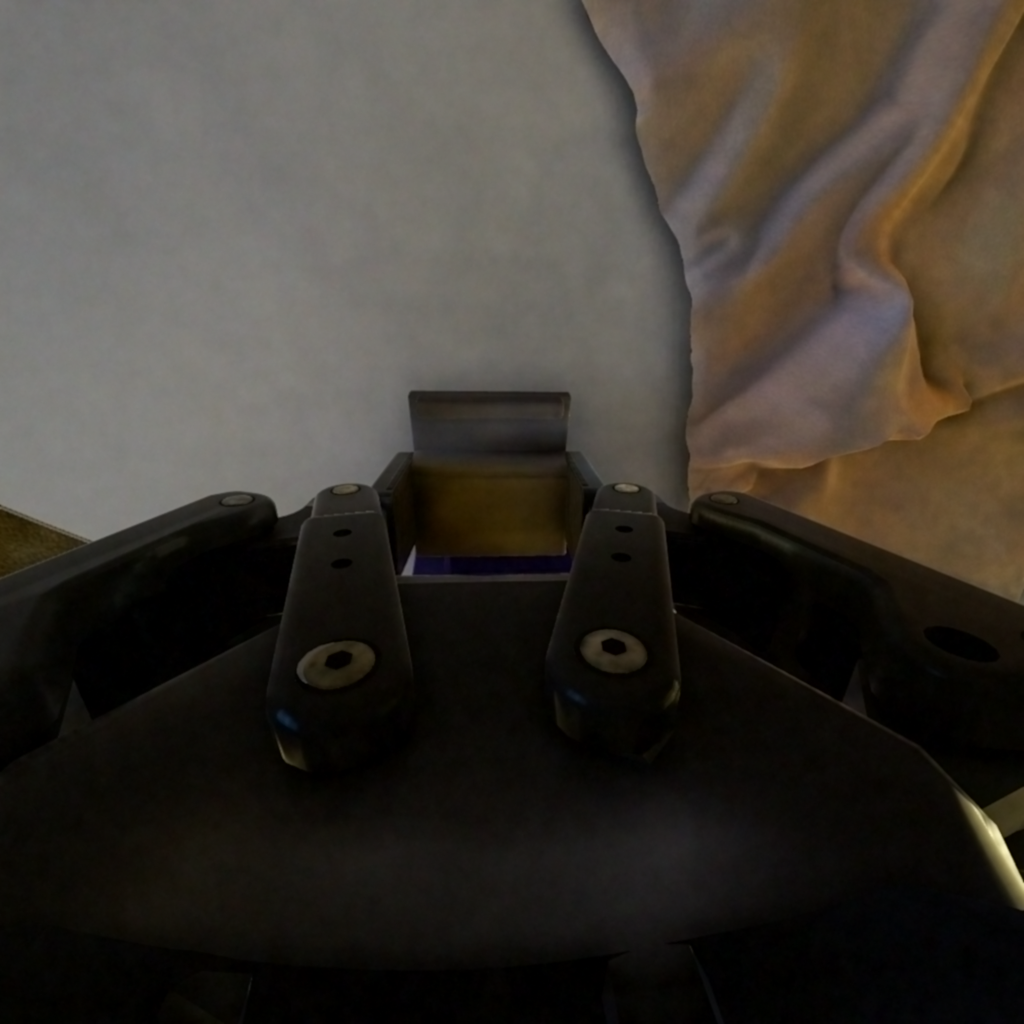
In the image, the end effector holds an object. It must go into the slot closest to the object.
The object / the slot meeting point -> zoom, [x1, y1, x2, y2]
[300, 350, 630, 680]
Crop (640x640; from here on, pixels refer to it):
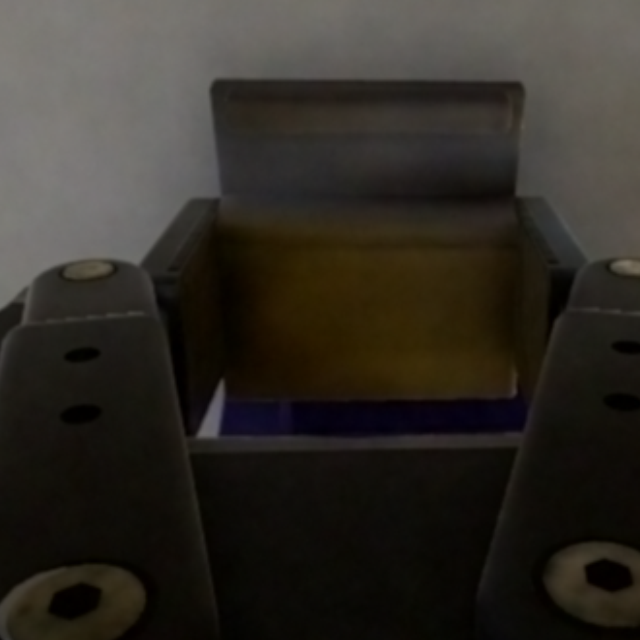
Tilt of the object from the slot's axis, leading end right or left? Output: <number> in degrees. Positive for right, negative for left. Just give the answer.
-0.5
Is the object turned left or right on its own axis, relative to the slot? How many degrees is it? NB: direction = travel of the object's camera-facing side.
0.0°
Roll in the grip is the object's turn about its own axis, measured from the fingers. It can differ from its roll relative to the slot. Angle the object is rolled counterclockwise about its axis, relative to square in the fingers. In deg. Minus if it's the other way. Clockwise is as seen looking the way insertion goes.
1.0
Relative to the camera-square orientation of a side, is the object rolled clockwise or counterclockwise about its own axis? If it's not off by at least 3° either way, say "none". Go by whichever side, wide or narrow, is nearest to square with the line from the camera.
none
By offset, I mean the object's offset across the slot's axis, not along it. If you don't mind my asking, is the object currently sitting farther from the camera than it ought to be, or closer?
closer
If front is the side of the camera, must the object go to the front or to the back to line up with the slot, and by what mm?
To the back, 2.0 mm.
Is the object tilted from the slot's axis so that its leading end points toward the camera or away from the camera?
toward
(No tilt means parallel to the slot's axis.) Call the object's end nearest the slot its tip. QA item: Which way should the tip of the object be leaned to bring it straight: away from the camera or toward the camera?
The tip should be leaned 5.4° away from the camera.
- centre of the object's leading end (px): (369, 362)
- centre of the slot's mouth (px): (415, 384)
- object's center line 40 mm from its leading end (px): (370, 122)
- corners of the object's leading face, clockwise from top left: (238, 326), (497, 324), (515, 402), (223, 405)
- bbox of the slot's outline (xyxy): [277, 339, 559, 434]
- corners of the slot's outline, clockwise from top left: (284, 344), (538, 339), (559, 428), (277, 434)
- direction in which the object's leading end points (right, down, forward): [-0.03, 0.81, 0.58]
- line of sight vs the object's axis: 51.4°
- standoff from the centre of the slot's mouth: 6.9 mm
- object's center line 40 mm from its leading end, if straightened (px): (366, 136)
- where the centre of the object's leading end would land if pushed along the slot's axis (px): (370, 393)
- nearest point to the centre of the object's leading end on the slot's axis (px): (416, 354)
